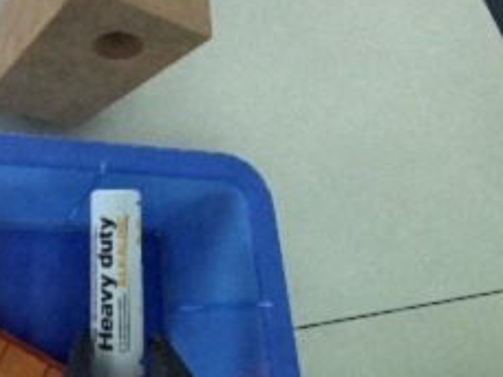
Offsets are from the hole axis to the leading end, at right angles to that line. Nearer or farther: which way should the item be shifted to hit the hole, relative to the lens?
Nearer

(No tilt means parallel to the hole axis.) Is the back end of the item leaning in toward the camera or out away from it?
away

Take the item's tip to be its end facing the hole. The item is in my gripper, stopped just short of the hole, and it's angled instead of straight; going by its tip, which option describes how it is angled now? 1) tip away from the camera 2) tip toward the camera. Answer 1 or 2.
2
